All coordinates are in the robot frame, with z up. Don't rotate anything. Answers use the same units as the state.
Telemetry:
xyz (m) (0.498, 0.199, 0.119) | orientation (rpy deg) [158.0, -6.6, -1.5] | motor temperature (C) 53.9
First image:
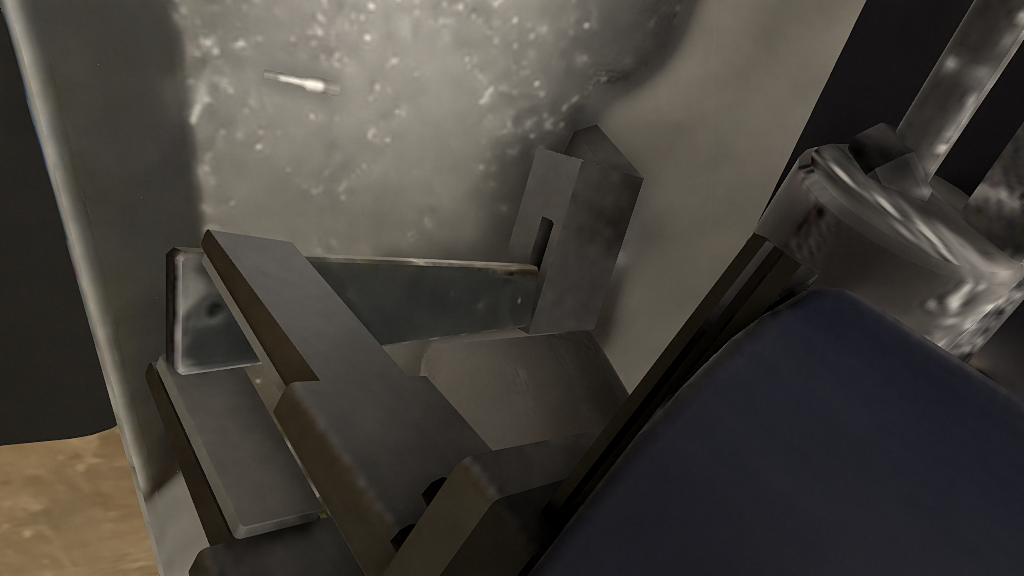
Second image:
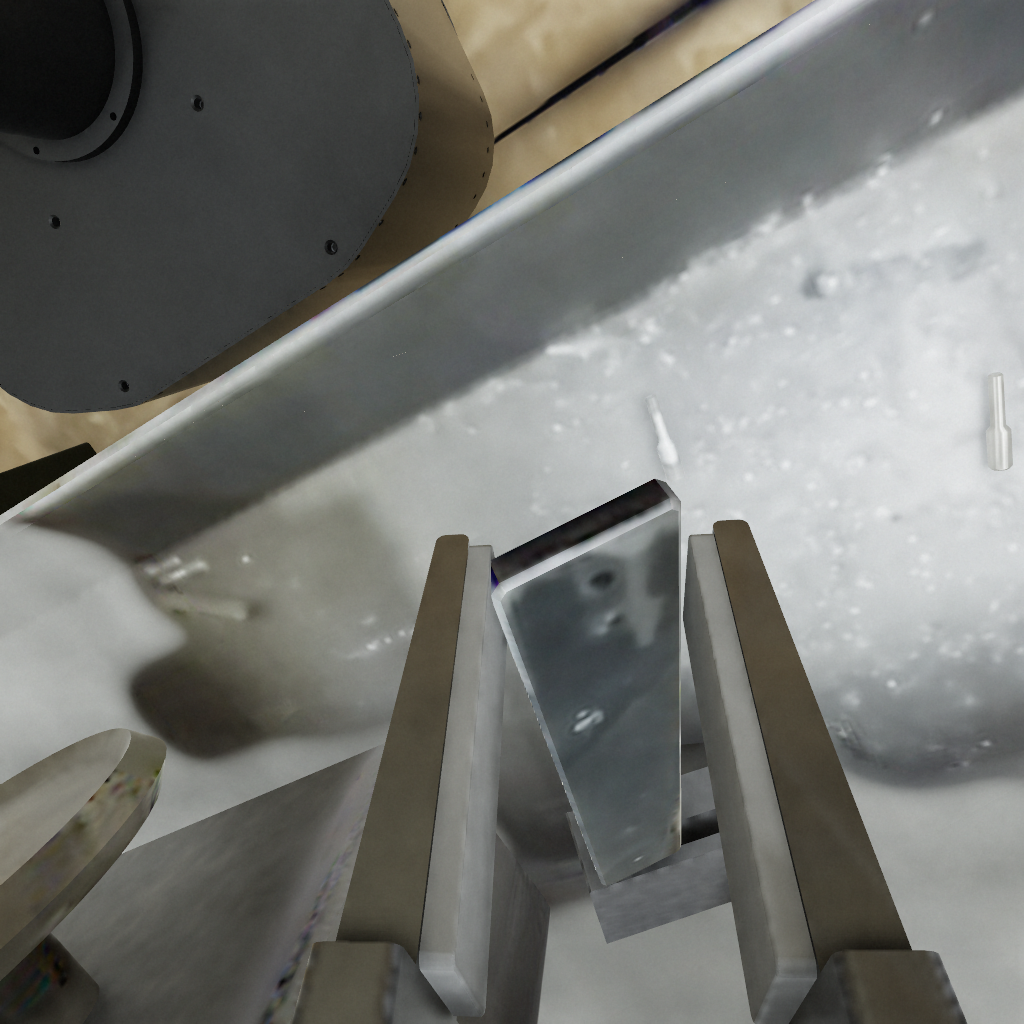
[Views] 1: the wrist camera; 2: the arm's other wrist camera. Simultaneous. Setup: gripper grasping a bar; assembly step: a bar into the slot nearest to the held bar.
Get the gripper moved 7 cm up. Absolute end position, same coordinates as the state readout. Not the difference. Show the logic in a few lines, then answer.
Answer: Now at (0.498, 0.199, 0.119)
Move by (0.000, 0.000, 0.070)
x: 0.498 + 0.000 = 0.498
y: 0.199 + 0.000 = 0.199
z: 0.119 + 0.070 = 0.189
Answer: (0.498, 0.199, 0.189)

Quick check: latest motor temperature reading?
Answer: 53.9 C
